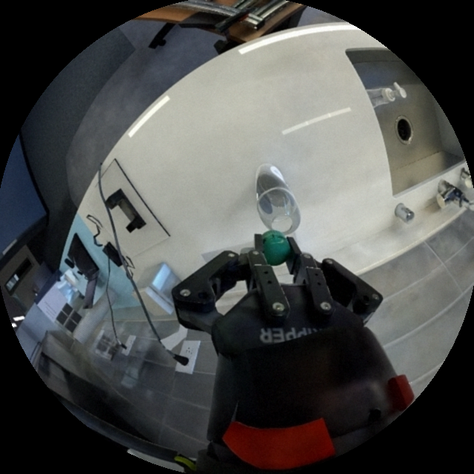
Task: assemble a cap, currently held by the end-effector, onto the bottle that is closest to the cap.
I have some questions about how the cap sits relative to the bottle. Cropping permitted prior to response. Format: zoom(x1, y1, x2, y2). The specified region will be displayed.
zoom(230, 180, 330, 280)
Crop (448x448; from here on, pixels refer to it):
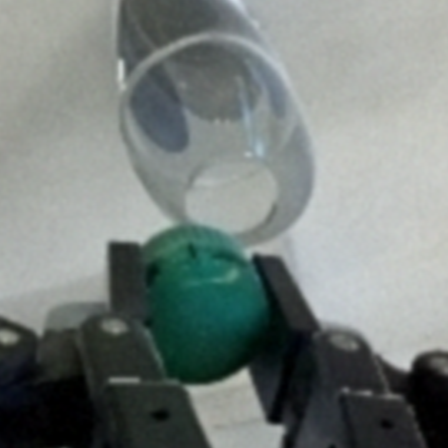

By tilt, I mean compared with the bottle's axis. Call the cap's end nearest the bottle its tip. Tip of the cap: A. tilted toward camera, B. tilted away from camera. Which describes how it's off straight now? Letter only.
B

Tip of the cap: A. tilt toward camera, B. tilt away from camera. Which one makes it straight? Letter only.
A

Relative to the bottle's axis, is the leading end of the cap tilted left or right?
left

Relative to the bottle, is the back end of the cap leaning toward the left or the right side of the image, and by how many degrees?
Toward the right side, 7 degrees

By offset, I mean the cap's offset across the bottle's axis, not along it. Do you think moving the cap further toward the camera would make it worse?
No

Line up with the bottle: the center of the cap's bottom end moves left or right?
right

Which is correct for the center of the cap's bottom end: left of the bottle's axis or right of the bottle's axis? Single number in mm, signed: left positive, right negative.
+13.2
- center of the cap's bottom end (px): (188, 285)
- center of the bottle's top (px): (230, 194)
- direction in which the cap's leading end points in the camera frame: [0.06, -0.37, 0.93]
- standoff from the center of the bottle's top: 29.1 mm
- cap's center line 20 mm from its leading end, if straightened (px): (193, 342)
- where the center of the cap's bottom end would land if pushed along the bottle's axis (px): (182, 219)
